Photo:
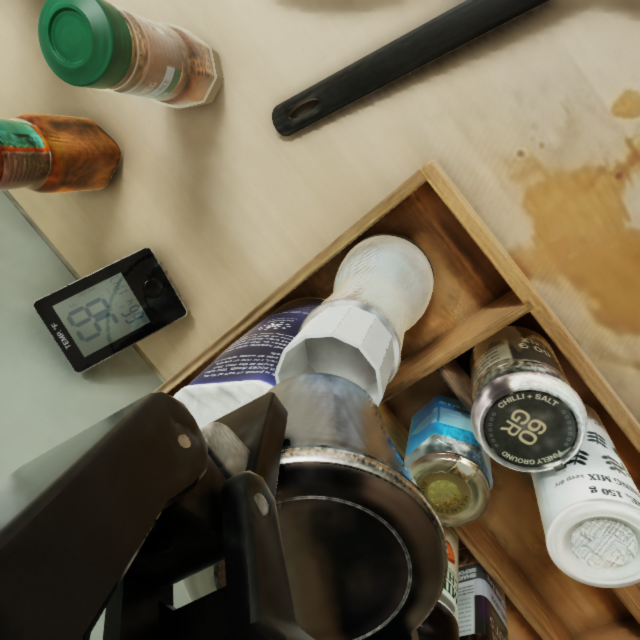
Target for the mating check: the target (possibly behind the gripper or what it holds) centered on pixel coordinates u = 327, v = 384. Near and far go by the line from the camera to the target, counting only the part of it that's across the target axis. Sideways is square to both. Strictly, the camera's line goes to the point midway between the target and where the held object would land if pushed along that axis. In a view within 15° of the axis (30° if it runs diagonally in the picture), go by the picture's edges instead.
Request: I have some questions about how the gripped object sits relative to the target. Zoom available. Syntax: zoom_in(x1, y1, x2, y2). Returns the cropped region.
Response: zoom_in(120, 260, 500, 640)
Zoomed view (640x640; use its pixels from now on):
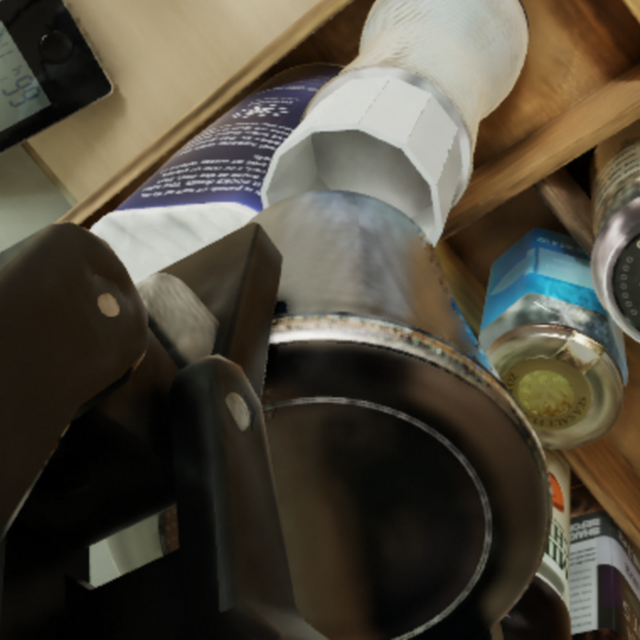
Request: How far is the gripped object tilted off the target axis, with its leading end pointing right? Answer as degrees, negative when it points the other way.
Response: -13
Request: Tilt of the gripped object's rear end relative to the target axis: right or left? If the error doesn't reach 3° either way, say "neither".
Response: Right
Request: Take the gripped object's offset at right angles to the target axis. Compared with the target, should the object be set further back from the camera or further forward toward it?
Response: Further forward
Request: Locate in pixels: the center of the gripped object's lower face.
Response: [331, 291]
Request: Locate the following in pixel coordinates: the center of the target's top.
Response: [349, 210]
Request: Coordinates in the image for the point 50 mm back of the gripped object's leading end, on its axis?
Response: [326, 469]
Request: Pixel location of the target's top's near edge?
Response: [389, 134]
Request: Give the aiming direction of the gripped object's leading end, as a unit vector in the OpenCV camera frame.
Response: [0.01, -0.33, 0.94]
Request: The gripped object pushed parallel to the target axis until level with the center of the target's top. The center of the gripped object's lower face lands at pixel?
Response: [348, 259]
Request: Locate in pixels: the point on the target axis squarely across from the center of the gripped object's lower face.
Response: [332, 239]
